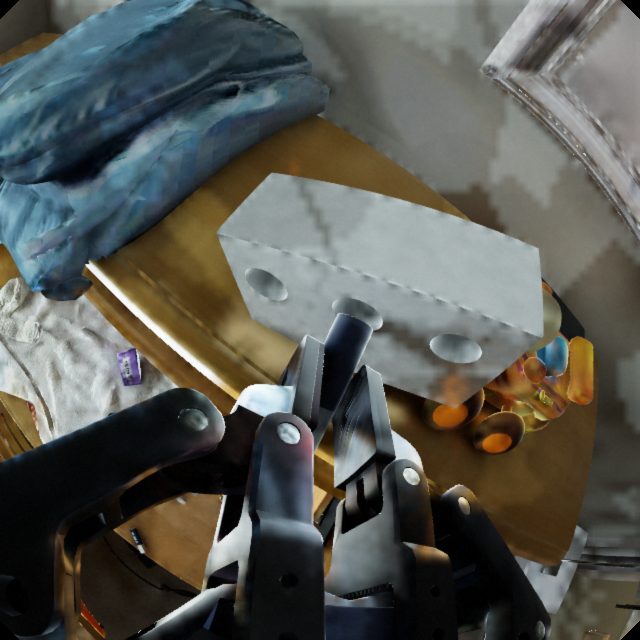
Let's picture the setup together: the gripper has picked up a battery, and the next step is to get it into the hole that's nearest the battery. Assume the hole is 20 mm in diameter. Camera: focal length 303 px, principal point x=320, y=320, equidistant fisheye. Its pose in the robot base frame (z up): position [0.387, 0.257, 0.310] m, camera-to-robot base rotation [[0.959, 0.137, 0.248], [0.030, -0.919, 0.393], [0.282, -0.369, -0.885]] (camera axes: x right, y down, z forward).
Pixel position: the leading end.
x=355, y=321
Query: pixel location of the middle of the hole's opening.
x=356, y=315
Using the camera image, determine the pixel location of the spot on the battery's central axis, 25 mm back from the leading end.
x=326, y=384
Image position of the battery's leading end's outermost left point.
x=338, y=313
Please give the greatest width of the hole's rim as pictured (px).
53 px
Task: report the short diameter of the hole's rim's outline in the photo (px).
28 px
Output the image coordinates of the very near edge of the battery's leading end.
x=357, y=317
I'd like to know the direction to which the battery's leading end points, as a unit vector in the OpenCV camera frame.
[0.43, -0.89, 0.15]
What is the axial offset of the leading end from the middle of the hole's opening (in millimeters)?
3.8 mm
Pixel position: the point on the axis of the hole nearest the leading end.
x=353, y=323
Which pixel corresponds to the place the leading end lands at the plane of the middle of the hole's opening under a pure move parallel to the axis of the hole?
x=359, y=313
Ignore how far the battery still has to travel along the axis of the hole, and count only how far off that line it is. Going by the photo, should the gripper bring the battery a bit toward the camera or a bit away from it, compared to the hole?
A bit away from the camera, 2.3 mm.
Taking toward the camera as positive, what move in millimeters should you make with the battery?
-2.3 mm
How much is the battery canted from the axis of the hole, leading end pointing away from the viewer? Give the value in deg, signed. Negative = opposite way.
-19
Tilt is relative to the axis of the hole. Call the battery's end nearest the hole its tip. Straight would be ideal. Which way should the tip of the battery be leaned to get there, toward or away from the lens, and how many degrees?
Away from the lens, 19°
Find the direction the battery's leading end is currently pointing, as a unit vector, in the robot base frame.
[0.33, 0.89, 0.32]
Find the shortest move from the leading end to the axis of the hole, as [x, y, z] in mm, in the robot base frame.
[0.0, 0.0, -2.3]
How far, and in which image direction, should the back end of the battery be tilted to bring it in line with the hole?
2° to the right
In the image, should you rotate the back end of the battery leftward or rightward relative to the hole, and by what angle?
Rightward, 2°
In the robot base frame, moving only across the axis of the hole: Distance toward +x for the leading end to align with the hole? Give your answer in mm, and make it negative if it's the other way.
0.0
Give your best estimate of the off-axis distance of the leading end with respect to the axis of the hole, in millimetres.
2.3 mm
